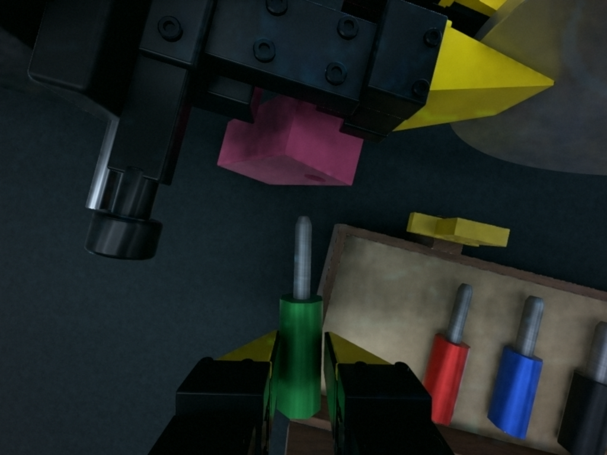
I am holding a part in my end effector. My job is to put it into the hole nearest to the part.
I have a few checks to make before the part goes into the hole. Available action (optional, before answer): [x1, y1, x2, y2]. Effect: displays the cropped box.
[250, 110, 400, 260]
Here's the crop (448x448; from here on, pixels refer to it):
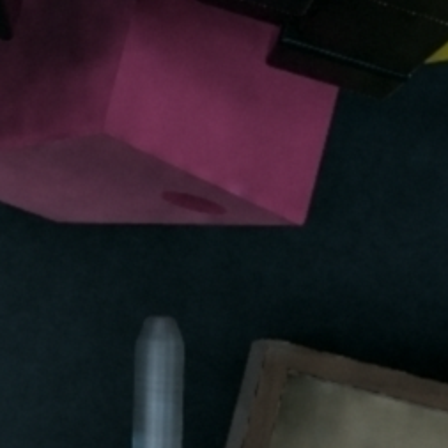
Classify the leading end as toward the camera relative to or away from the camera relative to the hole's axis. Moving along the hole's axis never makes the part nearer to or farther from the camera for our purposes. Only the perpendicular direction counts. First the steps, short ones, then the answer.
Leading end at (160, 317), hole at (192, 203)
Gap along the axis ≈ 17.8 mm
Pushed straight in, it lands at (190, 198)
Its miss has a component of 3.8 px toward the camera
Scale that way ≈ 1.46 px/mm
Offset = 3.8 / 1.46 = 2.6 mm
So: toward
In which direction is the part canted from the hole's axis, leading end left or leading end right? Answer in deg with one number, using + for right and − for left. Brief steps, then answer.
Leading end at (160, 317)
10 mm back along its center line: (158, 385)
If it were straight, that would be at (143, 383)
The difference has a component of 15.2 px right
At about 6.88 px/mm, that's 15.2 / 6.88 = 2.2 mm
Its rear end leans asin(2.2 / 10) = 13° that way, so its leading end points left
So: -13
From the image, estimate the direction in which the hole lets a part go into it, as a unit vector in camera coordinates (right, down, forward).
[0.25, -0.97, 0.01]
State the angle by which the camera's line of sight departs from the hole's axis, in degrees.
78 degrees
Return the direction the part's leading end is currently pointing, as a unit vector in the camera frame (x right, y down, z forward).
[0.03, -1.00, 0.03]
